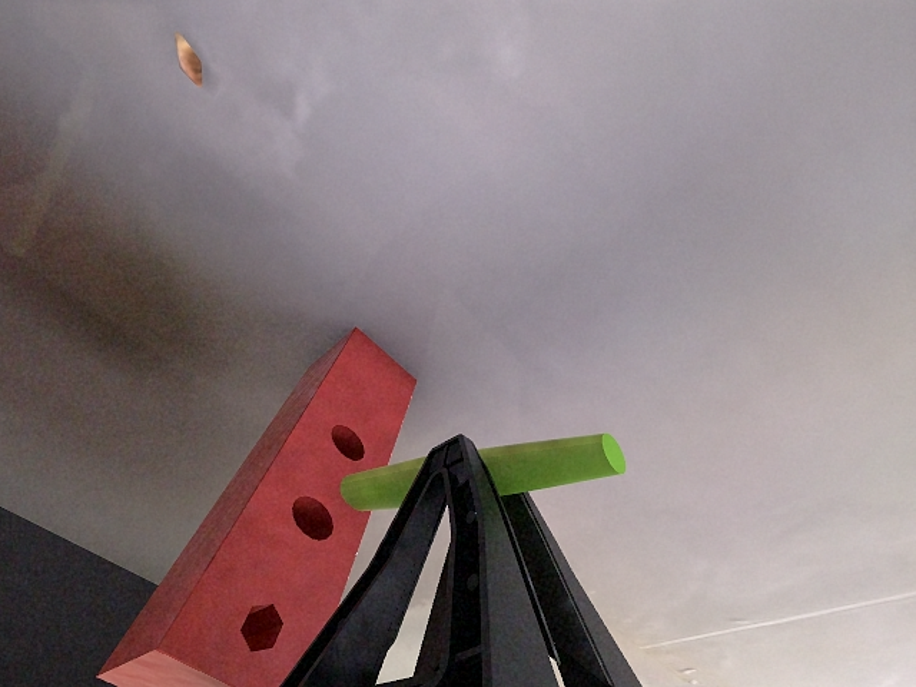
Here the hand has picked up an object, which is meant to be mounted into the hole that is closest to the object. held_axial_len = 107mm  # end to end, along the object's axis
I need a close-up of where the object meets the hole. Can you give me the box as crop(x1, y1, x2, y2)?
crop(270, 370, 460, 560)
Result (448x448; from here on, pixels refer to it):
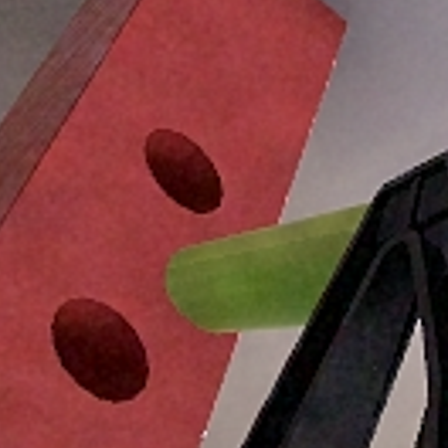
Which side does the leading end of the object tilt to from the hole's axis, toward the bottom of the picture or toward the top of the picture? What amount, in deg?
Up, 11°
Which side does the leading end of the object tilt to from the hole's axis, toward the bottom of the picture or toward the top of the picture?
Up
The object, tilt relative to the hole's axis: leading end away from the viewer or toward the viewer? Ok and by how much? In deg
Away, 10°
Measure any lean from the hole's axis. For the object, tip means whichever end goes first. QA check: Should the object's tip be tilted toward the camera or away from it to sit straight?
The tip should be tilted 10° toward the camera.
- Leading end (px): (193, 291)
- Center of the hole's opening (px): (101, 349)
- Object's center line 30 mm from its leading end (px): (310, 273)
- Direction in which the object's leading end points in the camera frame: [-0.70, 0.30, 0.65]
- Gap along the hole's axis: 26.4 mm
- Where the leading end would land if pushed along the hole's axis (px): (100, 345)
